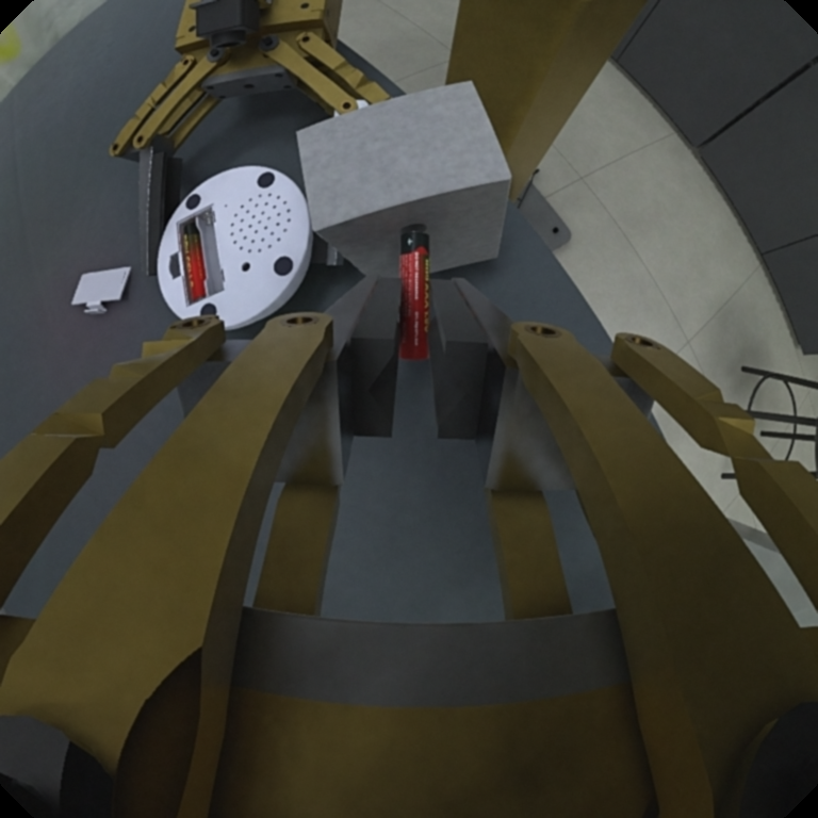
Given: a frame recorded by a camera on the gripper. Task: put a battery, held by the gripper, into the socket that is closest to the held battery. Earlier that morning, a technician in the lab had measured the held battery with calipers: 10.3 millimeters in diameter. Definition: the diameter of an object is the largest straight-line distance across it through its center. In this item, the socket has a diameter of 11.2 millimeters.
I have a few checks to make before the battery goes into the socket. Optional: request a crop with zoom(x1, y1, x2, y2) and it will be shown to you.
zoom(320, 180, 520, 380)
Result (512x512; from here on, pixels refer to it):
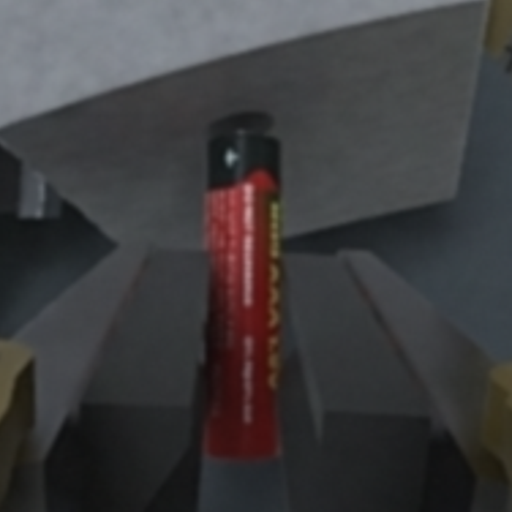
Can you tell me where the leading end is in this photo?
(243, 133)
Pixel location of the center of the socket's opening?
(237, 128)
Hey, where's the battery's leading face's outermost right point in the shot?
(282, 133)
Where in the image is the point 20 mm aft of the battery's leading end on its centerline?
(242, 277)
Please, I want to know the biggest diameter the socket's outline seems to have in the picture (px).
78
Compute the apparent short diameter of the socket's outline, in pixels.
30
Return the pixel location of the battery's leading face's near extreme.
(240, 124)
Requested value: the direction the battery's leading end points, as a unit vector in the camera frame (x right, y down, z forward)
[0.01, -0.97, -0.23]
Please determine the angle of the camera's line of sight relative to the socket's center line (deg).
67
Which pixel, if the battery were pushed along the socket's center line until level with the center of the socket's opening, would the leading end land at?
(236, 105)
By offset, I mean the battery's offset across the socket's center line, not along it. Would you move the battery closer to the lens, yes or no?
No
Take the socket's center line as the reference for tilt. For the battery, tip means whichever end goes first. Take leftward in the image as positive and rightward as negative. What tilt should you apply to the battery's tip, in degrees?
14°
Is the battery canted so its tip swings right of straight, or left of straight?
Right
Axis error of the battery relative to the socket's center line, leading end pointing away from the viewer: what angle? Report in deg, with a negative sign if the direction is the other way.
-9
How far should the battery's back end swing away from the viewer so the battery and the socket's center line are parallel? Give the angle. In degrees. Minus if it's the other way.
-9
